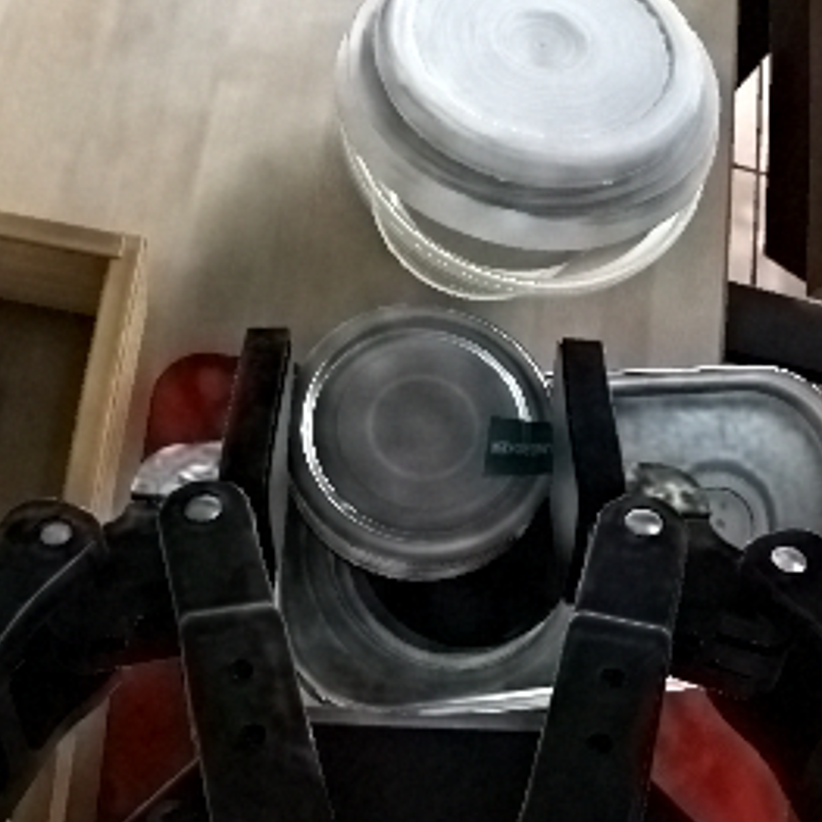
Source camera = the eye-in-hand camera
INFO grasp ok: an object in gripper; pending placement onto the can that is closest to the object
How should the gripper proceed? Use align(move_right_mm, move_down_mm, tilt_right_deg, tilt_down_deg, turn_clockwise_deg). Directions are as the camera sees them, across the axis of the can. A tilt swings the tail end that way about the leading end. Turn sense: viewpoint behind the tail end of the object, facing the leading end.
align(10.4, 11.5, 7, 7, 0)
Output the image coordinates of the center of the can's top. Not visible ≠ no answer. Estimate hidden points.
(470, 534)
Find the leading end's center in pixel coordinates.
(416, 456)
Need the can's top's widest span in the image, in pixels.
229
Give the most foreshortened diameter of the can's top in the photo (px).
217
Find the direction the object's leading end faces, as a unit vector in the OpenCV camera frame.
[-0.09, 0.43, 0.90]
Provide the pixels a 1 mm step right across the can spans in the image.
5.8
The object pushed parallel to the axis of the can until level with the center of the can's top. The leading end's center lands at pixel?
(409, 463)
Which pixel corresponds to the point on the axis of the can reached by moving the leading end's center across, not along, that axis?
(479, 528)
